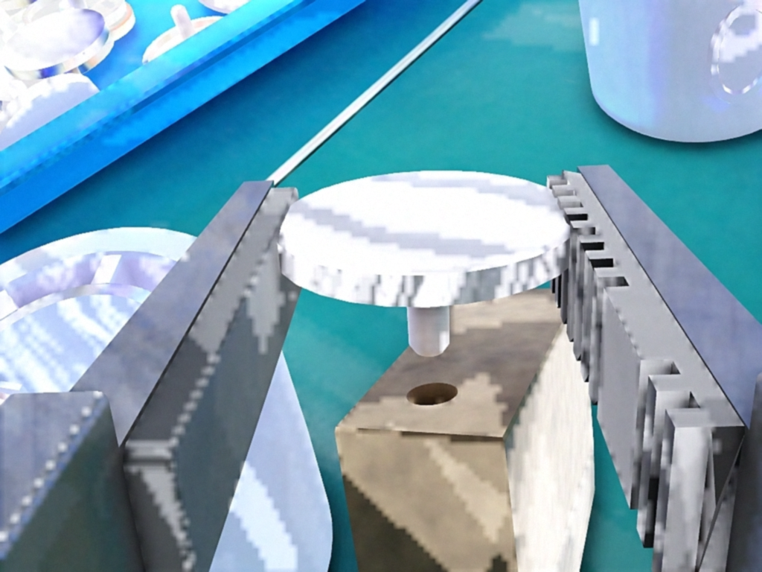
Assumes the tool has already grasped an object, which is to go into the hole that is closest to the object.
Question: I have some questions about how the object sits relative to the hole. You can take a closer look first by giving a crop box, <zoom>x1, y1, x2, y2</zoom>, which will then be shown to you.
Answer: <zoom>290, 170, 620, 500</zoom>
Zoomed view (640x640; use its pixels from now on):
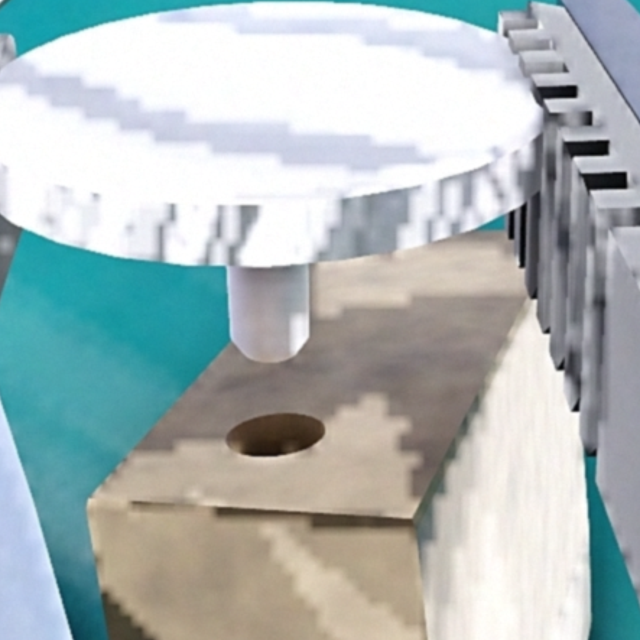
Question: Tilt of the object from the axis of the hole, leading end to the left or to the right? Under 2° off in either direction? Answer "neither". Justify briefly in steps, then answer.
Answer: Leading end at [270, 349]
10 mm back along its center line: [264, 192]
If it were straight, that would be at [249, 187]
The difference has a component of 14.7 px to the right
At about 17.7 px/mm, that's 14.7 / 17.7 = 0.8 mm
Its rear end leans asin(0.8 / 10) = 5° that way, so its leading end points to the left
Final answer: left
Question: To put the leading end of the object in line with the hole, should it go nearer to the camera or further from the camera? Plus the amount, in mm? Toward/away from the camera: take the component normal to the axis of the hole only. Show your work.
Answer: Leading end at [270, 349], hole at [275, 434]
Gap along the axis ≈ 4.6 mm
Pushed straight in, it lands at [279, 420]
Its miss has a component of 13.0 px further from the camera
Scale that way ≈ 7.06 px/mm
Offset = 13.0 / 7.06 = 1.8 mm
Final answer: 1.8 mm nearer
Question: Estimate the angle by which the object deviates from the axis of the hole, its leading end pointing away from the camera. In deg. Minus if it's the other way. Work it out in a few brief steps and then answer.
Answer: Leading end at [270, 349]
10 mm back along its center line: [264, 192]
If it were straight, that would be at [249, 187]
The difference has a component of 5.6 px nearer to the camera
At about 4.87 px/mm, that's 5.6 / 4.87 = 1.1 mm
Its rear end leans asin(1.1 / 10) = 6° that way, so its leading end points further from the camera
Final answer: 6
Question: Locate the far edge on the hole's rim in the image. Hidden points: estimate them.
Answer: [272, 414]
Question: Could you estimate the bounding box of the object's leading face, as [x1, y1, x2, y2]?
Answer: [231, 331, 309, 368]
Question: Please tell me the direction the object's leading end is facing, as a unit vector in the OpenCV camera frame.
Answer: [0.06, 0.91, 0.40]
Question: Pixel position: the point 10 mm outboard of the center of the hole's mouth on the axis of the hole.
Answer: [254, 273]
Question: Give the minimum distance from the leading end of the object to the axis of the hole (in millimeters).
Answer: 1.9
